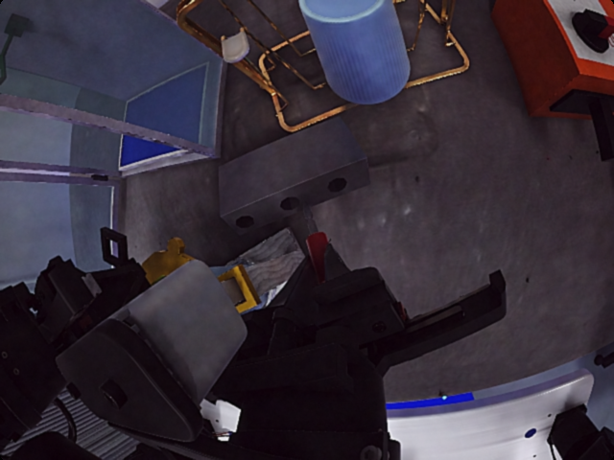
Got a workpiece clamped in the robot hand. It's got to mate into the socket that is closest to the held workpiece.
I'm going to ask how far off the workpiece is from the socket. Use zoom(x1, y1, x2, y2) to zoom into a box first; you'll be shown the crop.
zoom(260, 140, 380, 260)
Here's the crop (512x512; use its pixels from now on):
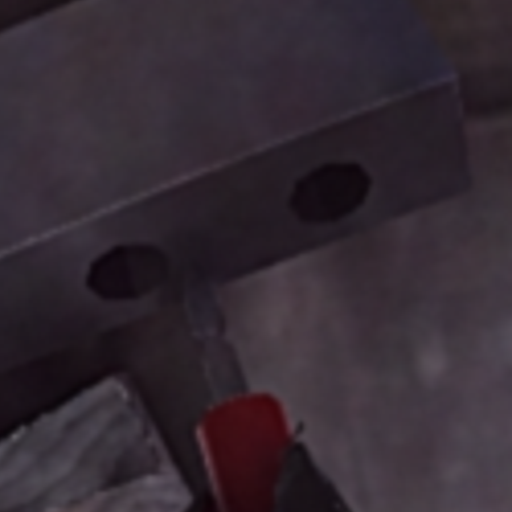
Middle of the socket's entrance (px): [128, 272]
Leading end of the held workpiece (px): [190, 263]
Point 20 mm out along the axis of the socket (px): [152, 357]
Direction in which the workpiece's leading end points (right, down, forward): [-0.26, -0.85, 0.47]
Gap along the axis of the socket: 3 mm
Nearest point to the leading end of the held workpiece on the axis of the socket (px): [131, 283]
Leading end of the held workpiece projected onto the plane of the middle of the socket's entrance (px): [187, 253]
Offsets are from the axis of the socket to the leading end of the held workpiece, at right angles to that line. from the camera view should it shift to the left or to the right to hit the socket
to the left
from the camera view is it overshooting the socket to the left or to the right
to the right
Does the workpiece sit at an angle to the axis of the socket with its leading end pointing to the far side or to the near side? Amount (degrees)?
Near side, 6 degrees
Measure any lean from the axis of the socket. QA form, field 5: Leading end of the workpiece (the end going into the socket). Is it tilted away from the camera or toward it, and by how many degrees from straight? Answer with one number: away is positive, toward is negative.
-6°
